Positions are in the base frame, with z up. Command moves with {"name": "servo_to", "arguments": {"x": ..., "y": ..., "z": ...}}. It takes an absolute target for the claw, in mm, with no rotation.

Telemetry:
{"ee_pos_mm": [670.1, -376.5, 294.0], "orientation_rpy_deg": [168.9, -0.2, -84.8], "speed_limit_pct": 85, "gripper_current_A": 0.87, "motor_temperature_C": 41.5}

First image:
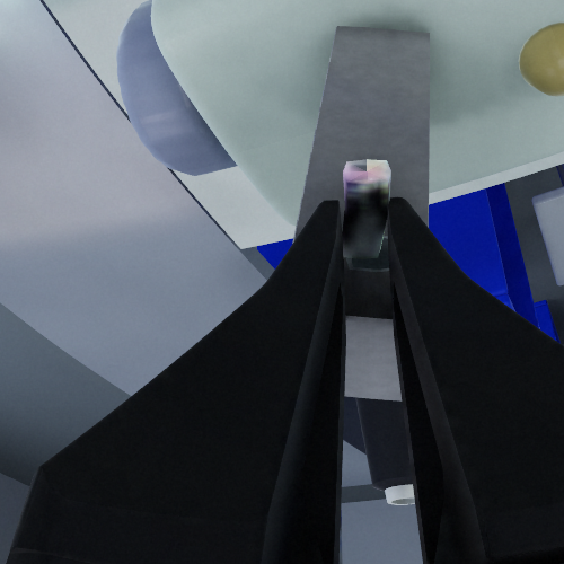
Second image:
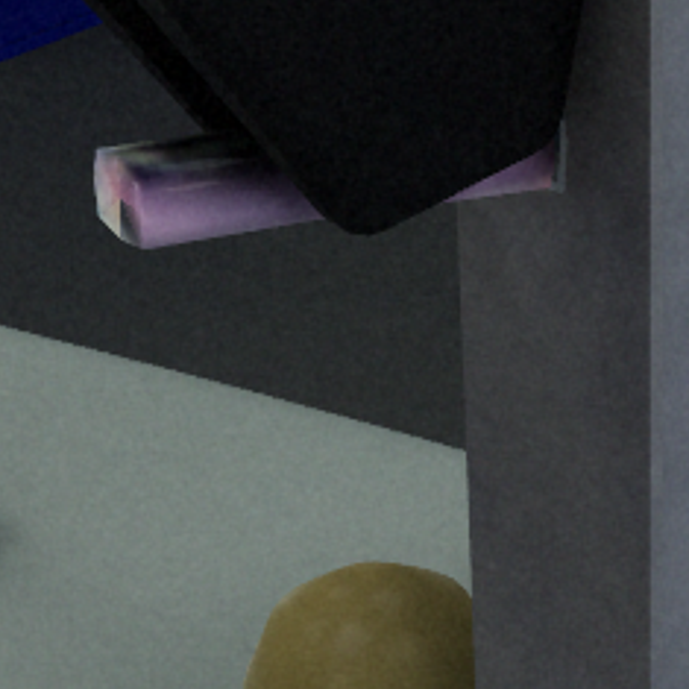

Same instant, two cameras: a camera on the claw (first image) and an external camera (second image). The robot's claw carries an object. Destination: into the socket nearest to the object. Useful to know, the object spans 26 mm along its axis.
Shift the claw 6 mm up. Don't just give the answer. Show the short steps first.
Now at [670.1, -376.5, 294.0]
Move by [0.0, 0.0, 6.0]
x: 670.1 + 0.0 = 670.1
y: -376.5 + 0.0 = -376.5
z: 294.0 + 6.0 = 300.0
Answer: {"name": "servo_to", "arguments": {"x": 670.1, "y": -376.5, "z": 300.0}}
